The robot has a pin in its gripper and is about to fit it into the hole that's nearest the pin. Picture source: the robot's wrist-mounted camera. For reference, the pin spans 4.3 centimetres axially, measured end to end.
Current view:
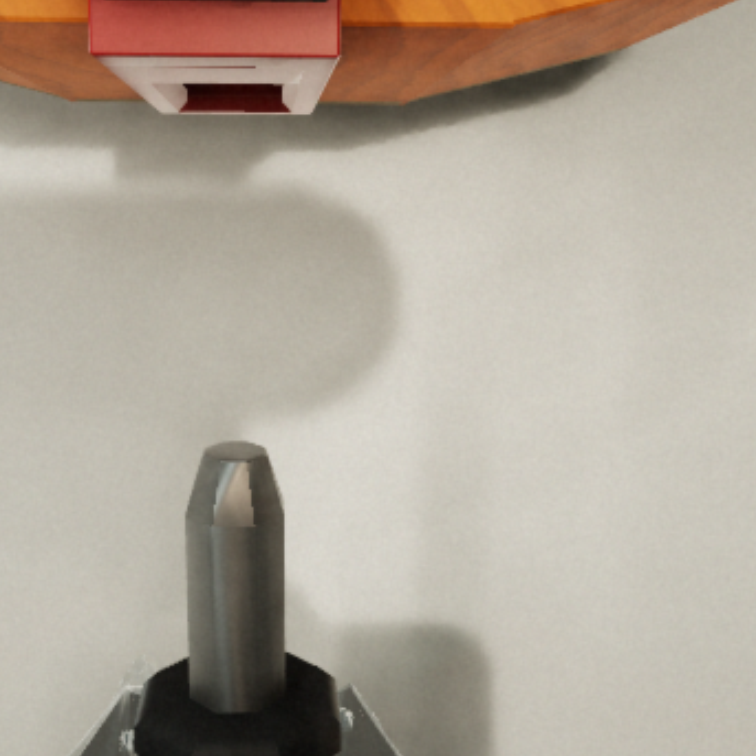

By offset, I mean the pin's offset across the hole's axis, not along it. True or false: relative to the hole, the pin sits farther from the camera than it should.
False
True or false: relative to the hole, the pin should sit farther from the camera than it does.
True
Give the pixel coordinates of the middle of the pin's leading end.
(234, 449)
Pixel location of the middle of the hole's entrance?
(229, 98)
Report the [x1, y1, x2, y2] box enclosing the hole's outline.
[158, 83, 289, 109]
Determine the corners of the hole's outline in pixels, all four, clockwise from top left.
(158, 83), (289, 83), (284, 109), (183, 109)
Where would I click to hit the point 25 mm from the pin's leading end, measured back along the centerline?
(239, 729)
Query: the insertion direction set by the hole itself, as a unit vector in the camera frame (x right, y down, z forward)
[0.00, -0.99, -0.11]
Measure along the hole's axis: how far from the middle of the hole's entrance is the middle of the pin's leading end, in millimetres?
29.2 mm
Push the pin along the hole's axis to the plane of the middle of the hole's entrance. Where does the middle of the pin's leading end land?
(230, 83)
